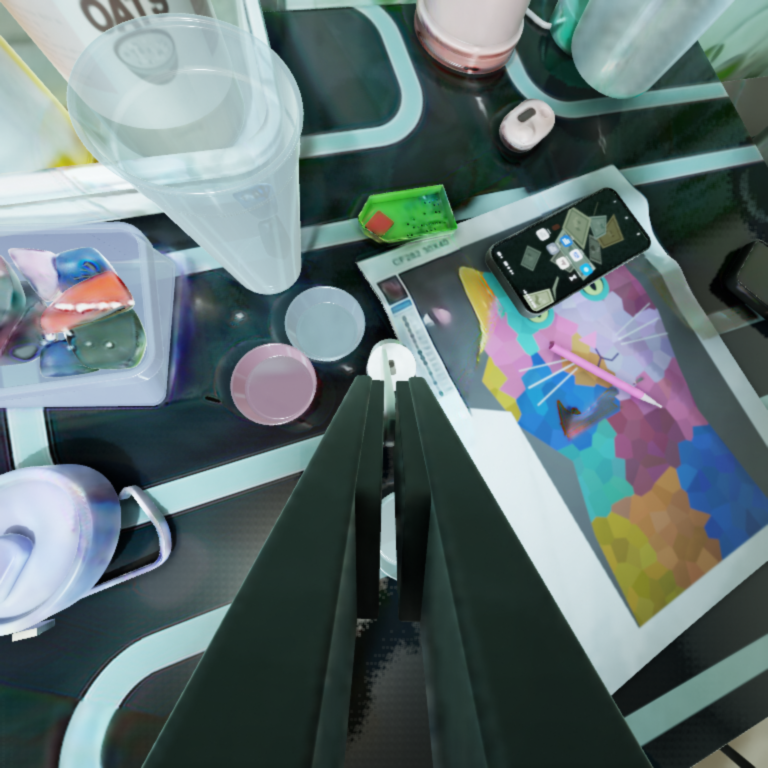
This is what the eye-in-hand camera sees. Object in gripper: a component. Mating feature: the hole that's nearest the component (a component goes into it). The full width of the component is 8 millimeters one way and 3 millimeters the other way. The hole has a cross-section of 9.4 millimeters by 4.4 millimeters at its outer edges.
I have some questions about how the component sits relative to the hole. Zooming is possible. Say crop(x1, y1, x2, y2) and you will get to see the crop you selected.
crop(330, 300, 430, 400)
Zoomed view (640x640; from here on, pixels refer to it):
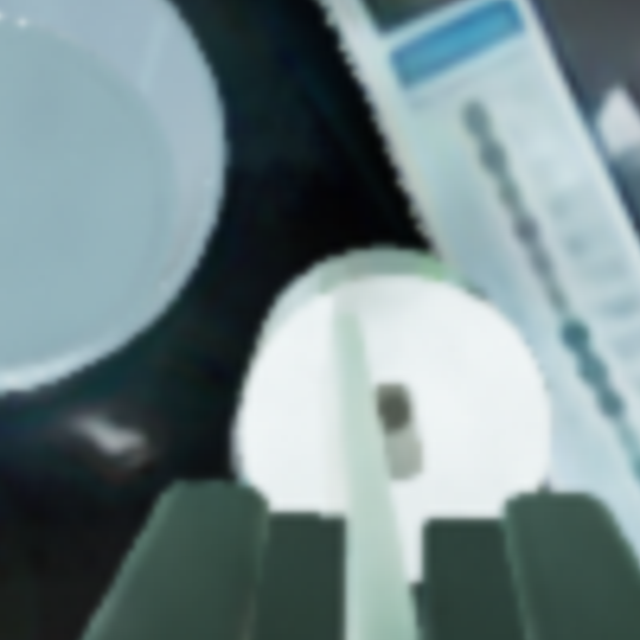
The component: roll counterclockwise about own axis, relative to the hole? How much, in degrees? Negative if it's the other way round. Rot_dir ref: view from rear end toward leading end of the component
-17
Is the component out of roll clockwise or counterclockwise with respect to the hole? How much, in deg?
Clockwise, 17°
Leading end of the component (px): (341, 354)
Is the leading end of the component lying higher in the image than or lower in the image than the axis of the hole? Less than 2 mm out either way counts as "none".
Higher
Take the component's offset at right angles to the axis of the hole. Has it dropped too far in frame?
No
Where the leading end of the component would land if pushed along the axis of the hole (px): (341, 353)
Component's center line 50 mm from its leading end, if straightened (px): (348, 443)
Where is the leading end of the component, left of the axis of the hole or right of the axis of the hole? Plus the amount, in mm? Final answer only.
Left, 5.1 mm
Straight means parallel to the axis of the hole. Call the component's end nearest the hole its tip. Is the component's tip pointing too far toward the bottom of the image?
No
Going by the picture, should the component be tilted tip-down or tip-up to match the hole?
tip-down
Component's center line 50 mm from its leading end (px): (354, 478)
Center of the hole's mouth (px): (395, 432)
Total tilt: 3°
